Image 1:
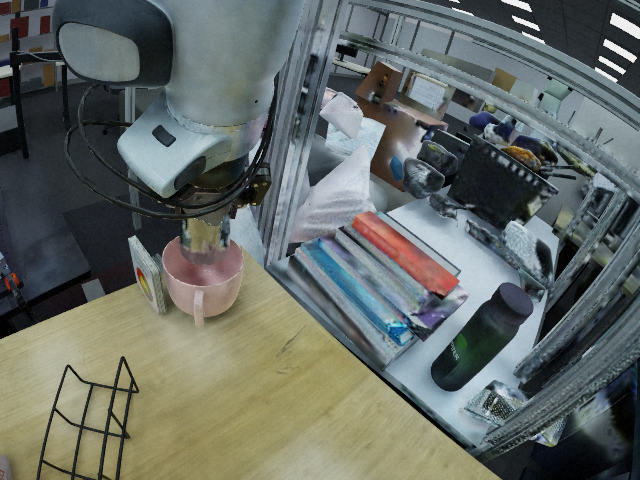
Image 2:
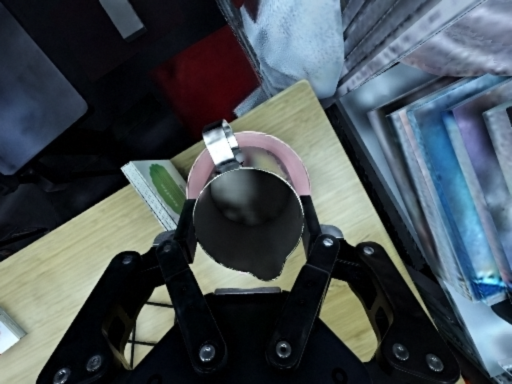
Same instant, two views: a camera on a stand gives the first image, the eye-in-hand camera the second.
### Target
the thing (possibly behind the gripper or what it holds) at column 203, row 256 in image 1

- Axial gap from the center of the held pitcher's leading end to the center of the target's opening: 13.1 mm
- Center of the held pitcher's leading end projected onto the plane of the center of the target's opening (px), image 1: x=204, y=251
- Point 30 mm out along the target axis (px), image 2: x=247, y=200
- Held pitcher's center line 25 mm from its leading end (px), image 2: x=249, y=195
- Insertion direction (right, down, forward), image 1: [-0.23, 0.77, 0.59]
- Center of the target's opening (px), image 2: x=249, y=195
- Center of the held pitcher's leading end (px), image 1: x=204, y=245
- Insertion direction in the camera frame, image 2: [0.01, -0.14, 0.99]
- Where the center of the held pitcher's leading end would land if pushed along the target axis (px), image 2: x=250, y=186
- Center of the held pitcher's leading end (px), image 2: x=250, y=187

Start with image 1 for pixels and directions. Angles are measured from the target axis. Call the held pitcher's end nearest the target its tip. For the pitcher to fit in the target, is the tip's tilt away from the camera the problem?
Yes

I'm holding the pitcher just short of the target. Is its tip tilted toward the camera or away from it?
Away from the camera.
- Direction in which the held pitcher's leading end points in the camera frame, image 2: [-0.01, -0.28, 0.96]

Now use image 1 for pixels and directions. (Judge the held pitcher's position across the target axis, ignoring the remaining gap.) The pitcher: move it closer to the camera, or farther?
Closer

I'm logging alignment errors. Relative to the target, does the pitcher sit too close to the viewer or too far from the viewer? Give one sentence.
It sits too far from the viewer.
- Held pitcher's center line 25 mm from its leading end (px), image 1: x=204, y=233
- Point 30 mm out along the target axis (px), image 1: x=203, y=240
